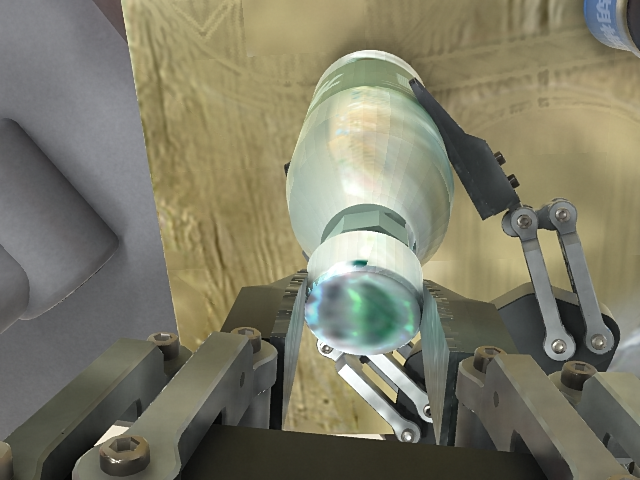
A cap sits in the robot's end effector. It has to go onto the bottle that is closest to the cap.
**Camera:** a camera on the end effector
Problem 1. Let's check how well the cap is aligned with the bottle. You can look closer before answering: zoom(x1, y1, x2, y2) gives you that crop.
zoom(280, 180, 490, 390)
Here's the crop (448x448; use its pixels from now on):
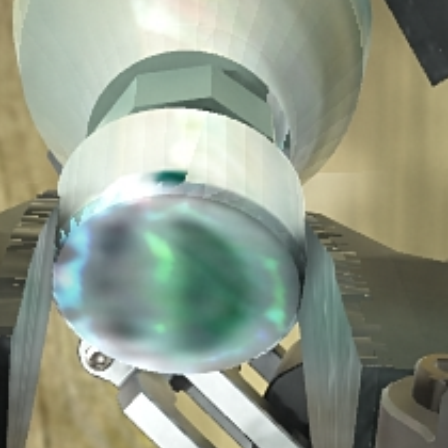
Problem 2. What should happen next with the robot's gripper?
Swing the cap's tail end 15° toward the camera, pivoting on its leading end. Move the cap 2 mm away from the camera. Then push it straight on.
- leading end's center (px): (180, 204)
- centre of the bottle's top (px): (186, 186)
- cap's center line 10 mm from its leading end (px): (177, 261)
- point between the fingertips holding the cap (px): (178, 226)
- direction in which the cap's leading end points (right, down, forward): [0.08, -0.62, 0.78]
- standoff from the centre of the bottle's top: 9 mm
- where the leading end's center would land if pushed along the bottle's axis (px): (181, 173)
